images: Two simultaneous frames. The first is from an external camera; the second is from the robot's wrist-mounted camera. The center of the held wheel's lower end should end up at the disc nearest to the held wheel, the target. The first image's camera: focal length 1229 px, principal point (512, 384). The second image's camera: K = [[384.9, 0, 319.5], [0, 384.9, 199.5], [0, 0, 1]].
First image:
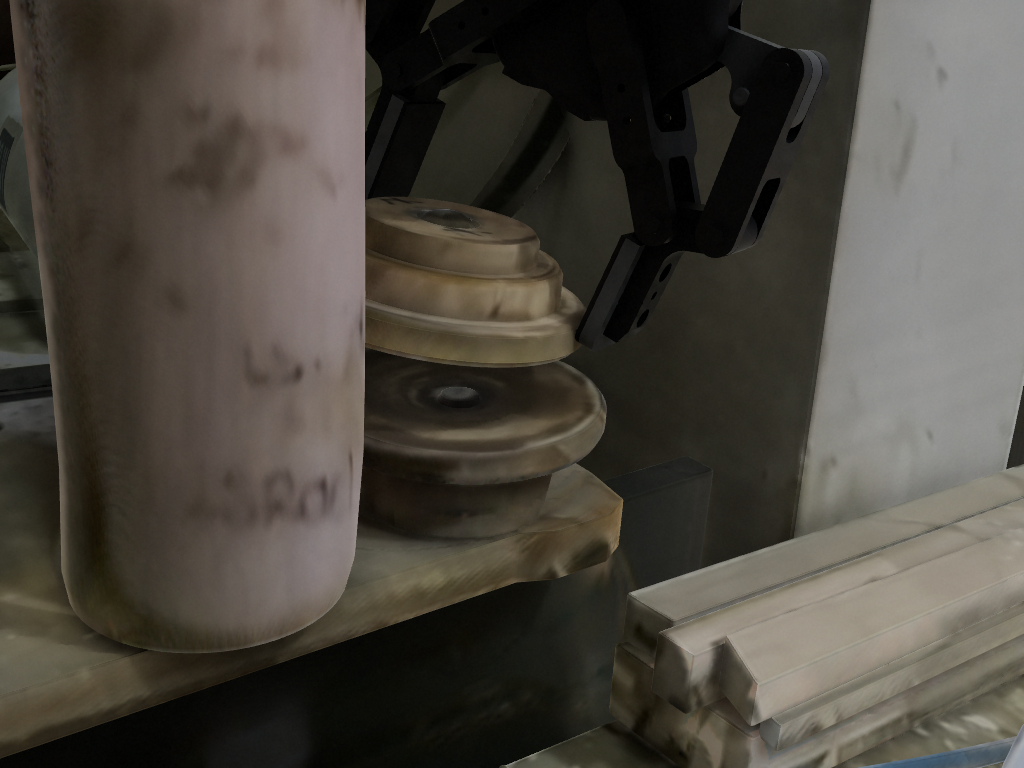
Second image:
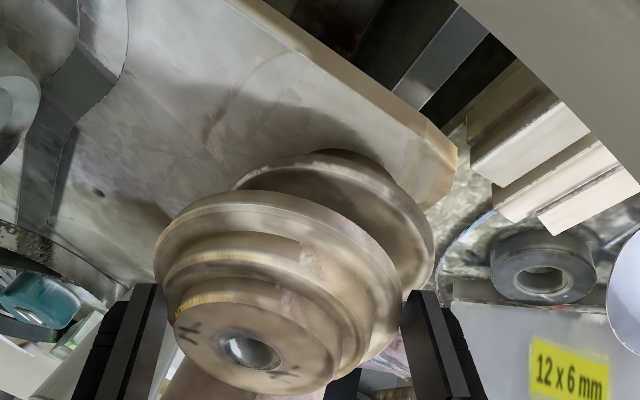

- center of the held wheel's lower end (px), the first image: (434, 316)
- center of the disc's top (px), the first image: (459, 390)
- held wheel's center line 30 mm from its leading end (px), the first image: (449, 225)
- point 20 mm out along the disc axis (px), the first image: (462, 331)
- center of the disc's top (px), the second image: (322, 251)
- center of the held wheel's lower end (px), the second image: (280, 283)
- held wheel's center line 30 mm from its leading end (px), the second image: (256, 351)
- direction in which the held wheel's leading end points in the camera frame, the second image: [0.19, -0.61, 0.77]
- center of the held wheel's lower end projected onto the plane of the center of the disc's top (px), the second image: (297, 242)
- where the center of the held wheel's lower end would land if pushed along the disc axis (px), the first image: (431, 381)

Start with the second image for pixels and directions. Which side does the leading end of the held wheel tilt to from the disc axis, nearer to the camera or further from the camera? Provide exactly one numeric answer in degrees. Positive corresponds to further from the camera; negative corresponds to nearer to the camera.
6.2

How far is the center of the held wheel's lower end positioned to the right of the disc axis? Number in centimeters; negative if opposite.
-1.2

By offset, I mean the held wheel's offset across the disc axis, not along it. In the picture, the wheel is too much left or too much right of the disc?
Too much left
